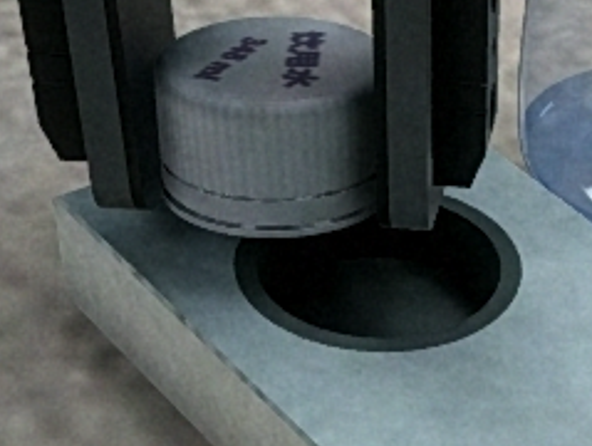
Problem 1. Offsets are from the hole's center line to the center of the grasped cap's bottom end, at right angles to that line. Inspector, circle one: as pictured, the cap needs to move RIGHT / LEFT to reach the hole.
Right

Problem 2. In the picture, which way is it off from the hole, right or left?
left

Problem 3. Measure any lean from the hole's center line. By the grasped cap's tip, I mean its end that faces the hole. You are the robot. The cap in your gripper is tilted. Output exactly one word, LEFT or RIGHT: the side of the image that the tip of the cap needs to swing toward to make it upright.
LEFT

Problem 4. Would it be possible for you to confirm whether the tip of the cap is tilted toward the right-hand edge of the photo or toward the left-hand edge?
It is tilted toward the right-hand edge.

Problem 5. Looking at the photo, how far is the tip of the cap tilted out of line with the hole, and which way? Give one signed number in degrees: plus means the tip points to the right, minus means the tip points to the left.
2°

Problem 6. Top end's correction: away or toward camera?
toward

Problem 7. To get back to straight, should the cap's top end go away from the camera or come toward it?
Toward

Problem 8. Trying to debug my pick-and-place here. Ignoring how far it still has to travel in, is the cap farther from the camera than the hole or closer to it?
Farther

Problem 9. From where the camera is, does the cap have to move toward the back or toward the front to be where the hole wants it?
front

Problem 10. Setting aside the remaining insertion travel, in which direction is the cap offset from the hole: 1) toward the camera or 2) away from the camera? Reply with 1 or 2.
2
